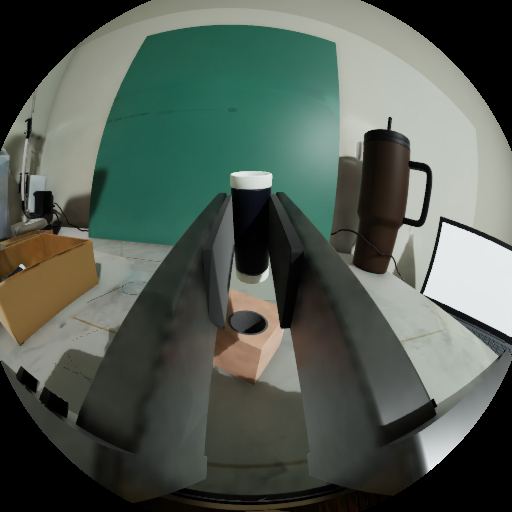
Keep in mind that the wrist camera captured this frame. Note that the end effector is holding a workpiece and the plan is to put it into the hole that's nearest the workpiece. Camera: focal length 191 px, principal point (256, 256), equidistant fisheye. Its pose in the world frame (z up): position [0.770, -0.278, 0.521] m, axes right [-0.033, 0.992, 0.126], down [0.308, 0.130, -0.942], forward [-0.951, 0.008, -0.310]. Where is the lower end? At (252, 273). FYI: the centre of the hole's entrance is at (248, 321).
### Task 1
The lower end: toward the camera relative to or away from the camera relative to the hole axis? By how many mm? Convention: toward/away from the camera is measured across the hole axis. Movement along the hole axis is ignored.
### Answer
13.8 mm away

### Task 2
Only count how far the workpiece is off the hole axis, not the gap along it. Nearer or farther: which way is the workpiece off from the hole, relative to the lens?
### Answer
Farther

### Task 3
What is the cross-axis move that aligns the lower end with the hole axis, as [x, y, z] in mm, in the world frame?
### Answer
[13.8, 1.3, 0.0]
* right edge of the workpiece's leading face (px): (268, 274)
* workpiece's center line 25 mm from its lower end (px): (251, 235)
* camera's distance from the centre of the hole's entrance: 11.3 cm
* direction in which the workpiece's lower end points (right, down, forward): [0.00, 0.85, 0.53]
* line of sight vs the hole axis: 52 deg
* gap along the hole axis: 24.7 mm

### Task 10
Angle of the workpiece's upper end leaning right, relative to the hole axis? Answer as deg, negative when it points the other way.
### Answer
-6

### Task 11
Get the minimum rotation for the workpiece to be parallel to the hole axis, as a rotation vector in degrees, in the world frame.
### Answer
[-7, -14, 0]

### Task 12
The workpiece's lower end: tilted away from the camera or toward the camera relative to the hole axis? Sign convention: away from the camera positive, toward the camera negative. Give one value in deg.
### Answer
14

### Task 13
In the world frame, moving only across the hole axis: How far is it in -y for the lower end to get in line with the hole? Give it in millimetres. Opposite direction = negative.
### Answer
-1.3
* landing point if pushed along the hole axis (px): (247, 308)

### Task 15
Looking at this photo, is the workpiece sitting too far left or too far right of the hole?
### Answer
It's sitting too far left.

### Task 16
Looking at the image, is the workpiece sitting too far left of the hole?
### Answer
Yes

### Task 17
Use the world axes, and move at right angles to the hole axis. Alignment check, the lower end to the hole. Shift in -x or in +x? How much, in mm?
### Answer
13.8 mm +x

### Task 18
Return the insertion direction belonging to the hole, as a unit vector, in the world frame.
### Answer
[0.00, 0.00, -1.00]
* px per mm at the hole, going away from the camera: 1.0
